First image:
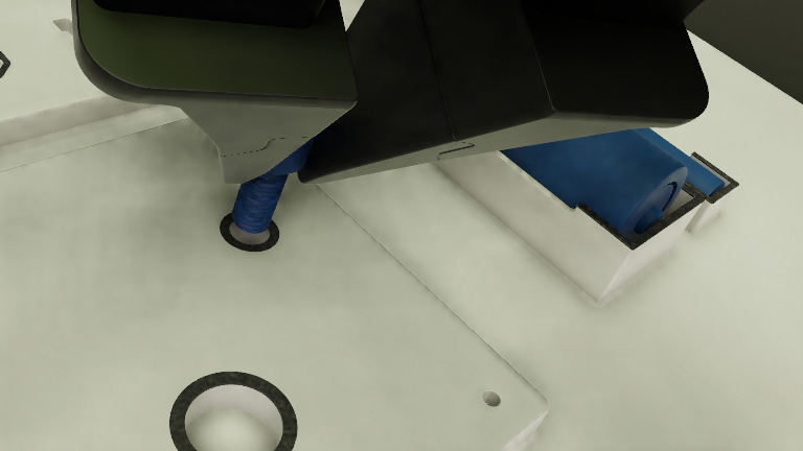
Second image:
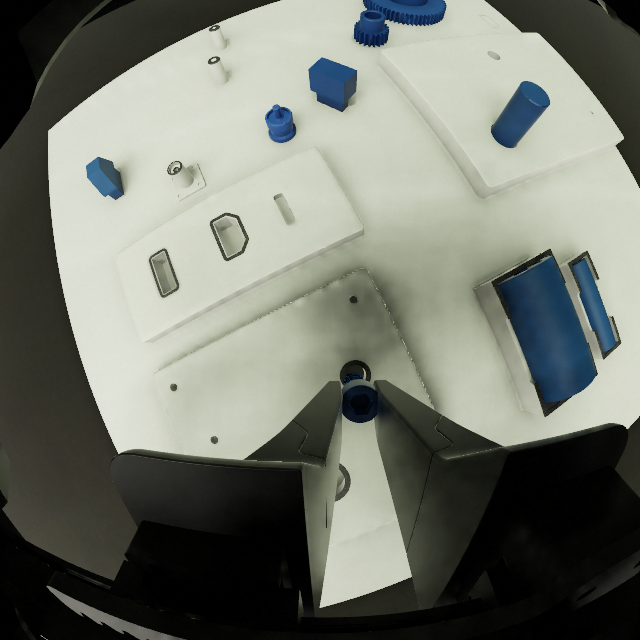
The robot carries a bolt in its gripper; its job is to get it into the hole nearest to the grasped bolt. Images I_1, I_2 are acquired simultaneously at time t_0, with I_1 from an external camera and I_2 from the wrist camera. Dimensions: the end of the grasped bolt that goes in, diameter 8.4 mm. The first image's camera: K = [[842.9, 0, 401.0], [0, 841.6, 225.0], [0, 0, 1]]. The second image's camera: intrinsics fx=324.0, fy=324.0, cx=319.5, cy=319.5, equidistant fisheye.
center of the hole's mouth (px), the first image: [249, 230]
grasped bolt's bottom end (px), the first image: [250, 218]
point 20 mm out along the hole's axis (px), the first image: [265, 160]
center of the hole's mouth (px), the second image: [355, 375]
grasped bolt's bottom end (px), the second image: [353, 382]
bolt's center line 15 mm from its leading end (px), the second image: [356, 392]
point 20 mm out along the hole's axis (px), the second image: [358, 381]
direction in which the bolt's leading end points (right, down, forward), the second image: [0.03, -0.05, 1.00]
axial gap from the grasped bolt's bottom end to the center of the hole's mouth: 5.6 mm
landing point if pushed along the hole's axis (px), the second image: [352, 380]
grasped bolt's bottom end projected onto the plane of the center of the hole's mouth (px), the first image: [246, 237]

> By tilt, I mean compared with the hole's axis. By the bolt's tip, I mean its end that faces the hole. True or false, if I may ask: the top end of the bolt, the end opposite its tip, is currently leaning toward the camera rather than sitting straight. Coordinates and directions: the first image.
True

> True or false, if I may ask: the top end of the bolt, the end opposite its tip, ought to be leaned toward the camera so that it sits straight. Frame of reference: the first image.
False

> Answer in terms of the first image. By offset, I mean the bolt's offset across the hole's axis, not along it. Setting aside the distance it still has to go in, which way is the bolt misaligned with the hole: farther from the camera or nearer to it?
Nearer

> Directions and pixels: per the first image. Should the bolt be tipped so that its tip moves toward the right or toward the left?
Its tip should move toward the right.

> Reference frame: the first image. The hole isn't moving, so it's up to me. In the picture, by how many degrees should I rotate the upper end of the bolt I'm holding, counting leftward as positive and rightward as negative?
4°
